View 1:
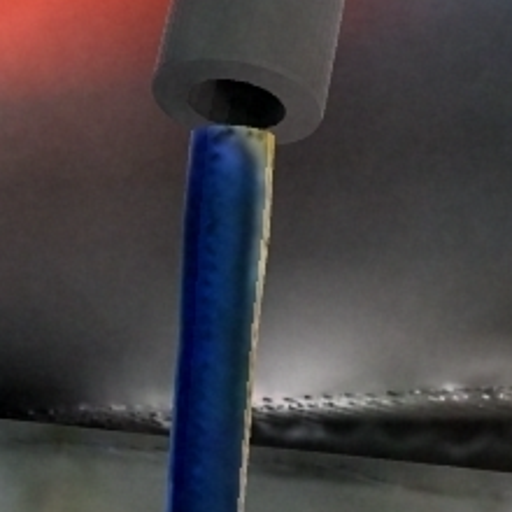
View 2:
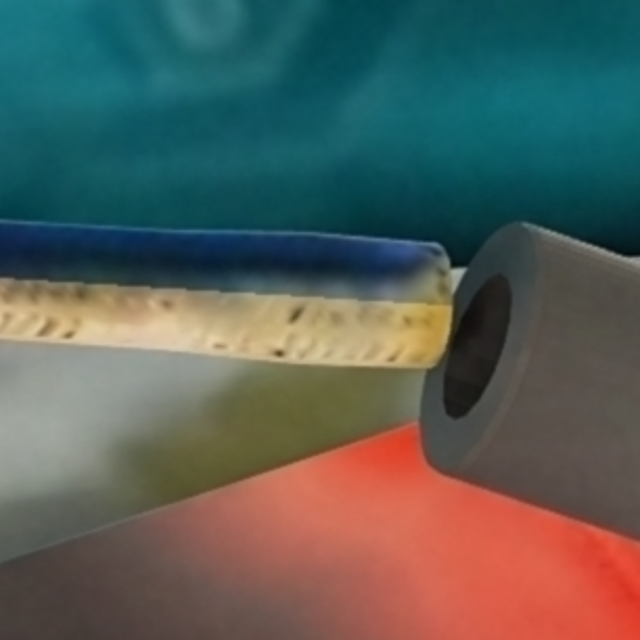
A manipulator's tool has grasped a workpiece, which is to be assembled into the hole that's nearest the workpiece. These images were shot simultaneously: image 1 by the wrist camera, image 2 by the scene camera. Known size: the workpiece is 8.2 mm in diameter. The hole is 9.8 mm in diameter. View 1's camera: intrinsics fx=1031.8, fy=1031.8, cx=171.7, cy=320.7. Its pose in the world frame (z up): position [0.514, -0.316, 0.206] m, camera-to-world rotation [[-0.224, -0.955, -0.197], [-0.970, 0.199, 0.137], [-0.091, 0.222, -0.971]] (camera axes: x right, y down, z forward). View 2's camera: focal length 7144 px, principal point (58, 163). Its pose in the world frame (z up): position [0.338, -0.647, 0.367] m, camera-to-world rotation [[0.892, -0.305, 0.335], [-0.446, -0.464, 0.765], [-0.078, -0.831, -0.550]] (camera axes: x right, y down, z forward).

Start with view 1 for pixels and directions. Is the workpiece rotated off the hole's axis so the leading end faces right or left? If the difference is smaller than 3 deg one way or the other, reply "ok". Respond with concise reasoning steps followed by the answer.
Leading end at (232, 135)
30 mm back along its center line: (208, 451)
If it were straight, that would be at (168, 443)
The difference has a component of 42.2 px right
At about 11.05 px/mm, that's 42.2 / 11.05 = 3.8 mm
Its back end leans asin(3.8 / 30) = 7° that way, so its leading end points left
Answer: Left

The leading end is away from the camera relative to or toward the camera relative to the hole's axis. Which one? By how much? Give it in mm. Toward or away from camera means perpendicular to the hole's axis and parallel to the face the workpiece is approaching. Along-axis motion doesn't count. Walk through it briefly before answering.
View 1: leading end at (232, 135), hole at (235, 105)
View 2: leading end at (433, 306), hole at (477, 346)
Let g be the gap along the axis, d the offset away from view 1's camera, and s the offset to the right in view 1
s ≈ 0.3 mm
In view 1 it looks 2.7 mm out along the axis: 0.89 g + 0.46 d = 2.7
In view 2 it looks -1.5 mm across the axis (down is positive): 0.85 d + 0.53 s = -1.5
Solving: g = 4.0 mm, d = -2.0 mm
Answer: Toward, 2.0 mm

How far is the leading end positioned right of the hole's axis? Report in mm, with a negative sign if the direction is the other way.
0.3

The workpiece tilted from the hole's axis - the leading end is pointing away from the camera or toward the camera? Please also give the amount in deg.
Toward, 13 deg
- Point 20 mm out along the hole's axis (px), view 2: (195, 249)
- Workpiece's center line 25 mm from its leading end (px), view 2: (56, 282)
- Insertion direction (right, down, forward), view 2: [0.91, 0.32, 0.27]
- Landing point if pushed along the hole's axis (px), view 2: (491, 326)
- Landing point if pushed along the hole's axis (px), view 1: (240, 96)
